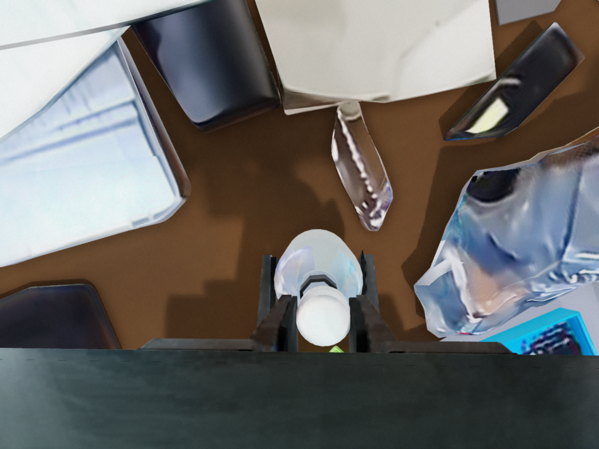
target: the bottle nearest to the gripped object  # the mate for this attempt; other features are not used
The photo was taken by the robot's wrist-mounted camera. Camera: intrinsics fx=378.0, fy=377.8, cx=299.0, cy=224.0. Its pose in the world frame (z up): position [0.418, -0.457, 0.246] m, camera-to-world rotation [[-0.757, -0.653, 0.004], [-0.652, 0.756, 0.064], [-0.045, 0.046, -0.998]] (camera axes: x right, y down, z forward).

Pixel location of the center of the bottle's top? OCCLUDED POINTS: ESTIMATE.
(318, 297)
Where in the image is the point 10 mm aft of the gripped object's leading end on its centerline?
(323, 317)
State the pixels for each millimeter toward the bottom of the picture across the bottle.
2.3
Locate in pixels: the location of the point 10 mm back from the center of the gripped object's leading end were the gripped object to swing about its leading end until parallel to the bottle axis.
(324, 318)
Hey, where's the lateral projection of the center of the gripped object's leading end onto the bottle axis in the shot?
(318, 298)
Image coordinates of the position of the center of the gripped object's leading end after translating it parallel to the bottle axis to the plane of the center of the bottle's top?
(323, 310)
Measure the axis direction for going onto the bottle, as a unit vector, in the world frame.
[0.00, 0.00, -1.00]
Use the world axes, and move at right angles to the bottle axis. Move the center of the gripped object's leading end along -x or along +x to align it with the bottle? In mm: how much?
+x, 5.2 mm
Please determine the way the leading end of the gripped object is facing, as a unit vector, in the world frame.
[-0.05, 0.03, -1.00]
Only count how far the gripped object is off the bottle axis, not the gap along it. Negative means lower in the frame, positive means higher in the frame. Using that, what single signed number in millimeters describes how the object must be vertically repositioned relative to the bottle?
+5.6 mm
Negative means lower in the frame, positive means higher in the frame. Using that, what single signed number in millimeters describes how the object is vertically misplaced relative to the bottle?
-5.6 mm
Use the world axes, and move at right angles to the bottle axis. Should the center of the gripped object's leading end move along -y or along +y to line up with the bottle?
-y
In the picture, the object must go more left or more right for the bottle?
More left
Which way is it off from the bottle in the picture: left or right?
Right
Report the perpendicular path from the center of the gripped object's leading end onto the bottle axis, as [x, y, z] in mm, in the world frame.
[5.2, -2.9, 0.0]
